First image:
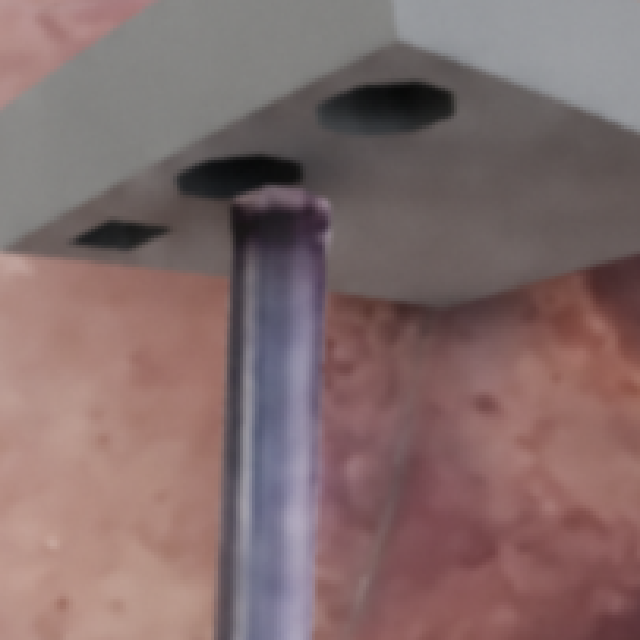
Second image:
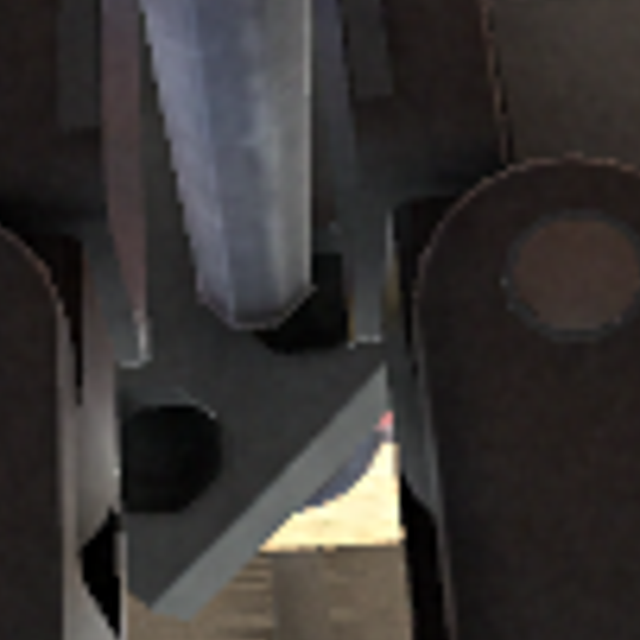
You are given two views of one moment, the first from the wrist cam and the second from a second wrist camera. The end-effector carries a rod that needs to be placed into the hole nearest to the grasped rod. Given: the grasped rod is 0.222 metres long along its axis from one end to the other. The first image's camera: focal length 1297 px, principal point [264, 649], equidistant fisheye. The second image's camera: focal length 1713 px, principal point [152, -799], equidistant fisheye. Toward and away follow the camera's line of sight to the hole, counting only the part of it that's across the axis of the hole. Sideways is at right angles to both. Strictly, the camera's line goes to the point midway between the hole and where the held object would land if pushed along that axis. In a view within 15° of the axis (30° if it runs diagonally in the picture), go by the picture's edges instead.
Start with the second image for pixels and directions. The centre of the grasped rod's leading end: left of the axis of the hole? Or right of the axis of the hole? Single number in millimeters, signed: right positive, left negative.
-4.0
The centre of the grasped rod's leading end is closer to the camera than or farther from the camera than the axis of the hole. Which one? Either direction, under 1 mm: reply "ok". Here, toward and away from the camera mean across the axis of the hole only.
Farther
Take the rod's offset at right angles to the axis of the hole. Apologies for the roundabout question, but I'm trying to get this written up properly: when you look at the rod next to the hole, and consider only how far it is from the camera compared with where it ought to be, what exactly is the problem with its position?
It's too far from the camera
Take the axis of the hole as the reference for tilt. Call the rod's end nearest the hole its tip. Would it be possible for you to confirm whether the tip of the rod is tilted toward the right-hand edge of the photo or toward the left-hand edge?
It is tilted toward the left-hand edge.
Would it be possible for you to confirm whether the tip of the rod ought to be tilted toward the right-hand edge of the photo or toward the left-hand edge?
It ought to be tilted toward the right-hand edge.
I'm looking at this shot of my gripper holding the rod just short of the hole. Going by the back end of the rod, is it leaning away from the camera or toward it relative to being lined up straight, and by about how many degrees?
Toward the camera, 4°
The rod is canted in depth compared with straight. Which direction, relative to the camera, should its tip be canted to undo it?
Toward the camera
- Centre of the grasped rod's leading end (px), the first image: [281, 197]
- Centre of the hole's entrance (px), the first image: [238, 177]
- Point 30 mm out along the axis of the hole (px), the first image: [263, 409]
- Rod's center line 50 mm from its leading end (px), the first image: [265, 593]
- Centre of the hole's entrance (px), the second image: [302, 289]
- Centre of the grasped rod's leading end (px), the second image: [253, 280]
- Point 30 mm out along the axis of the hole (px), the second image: [259, 217]
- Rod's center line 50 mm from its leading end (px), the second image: [239, 134]
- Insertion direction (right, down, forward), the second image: [0.21, 0.76, 0.61]
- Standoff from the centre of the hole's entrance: 2.9 mm
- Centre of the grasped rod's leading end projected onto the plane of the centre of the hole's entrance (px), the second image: [257, 286]
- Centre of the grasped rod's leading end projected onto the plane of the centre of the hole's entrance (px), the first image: [279, 176]
